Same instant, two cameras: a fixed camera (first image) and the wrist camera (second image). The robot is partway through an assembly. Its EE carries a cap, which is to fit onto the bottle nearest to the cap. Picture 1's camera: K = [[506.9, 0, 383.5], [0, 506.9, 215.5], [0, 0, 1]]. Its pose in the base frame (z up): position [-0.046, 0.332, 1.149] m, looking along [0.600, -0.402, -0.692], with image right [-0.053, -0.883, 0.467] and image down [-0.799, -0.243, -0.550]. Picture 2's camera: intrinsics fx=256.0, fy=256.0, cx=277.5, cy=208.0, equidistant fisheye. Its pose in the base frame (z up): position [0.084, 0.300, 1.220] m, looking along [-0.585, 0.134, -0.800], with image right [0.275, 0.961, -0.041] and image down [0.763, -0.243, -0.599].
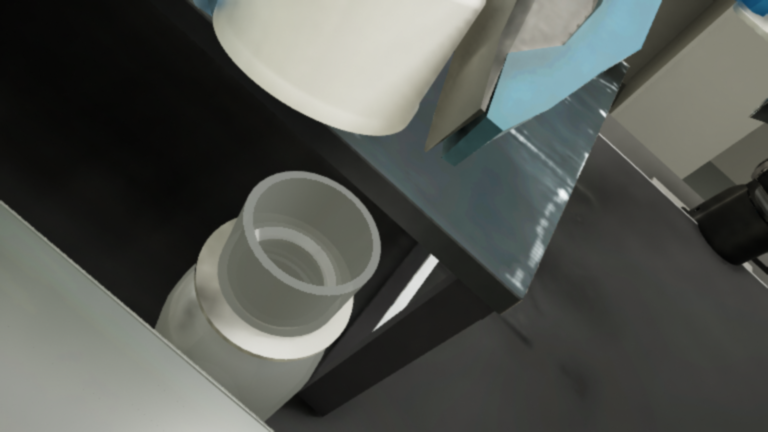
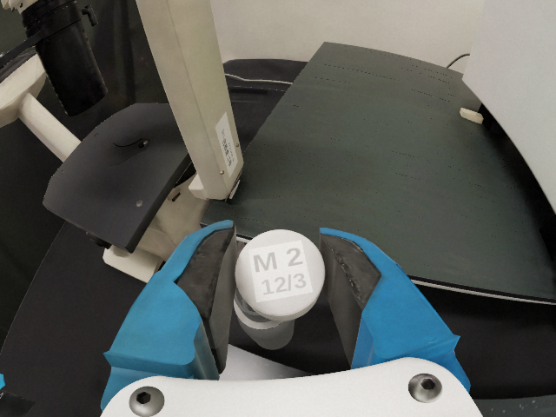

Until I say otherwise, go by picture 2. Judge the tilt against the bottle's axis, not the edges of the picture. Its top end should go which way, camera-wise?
Away from the camera.
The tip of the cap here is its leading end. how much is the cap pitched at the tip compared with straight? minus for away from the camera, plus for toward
-8.8°
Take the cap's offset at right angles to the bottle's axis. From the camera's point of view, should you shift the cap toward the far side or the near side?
The far side
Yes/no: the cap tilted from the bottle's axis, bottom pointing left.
No
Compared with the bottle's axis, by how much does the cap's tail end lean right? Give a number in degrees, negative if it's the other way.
-2.6
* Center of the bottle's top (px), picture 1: (316, 229)
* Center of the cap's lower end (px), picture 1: (320, 61)
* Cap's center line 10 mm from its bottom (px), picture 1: (344, 16)
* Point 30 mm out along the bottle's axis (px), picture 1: (372, 148)
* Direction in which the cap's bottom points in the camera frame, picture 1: [-0.50, 0.65, 0.57]
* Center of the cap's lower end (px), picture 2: (281, 282)
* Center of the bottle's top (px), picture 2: (258, 290)
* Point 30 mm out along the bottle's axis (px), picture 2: (252, 273)
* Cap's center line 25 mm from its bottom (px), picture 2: (279, 271)
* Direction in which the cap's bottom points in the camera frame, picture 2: [0.05, 0.46, 0.88]
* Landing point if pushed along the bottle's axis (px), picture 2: (283, 301)
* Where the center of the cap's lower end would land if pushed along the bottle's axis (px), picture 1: (263, 175)
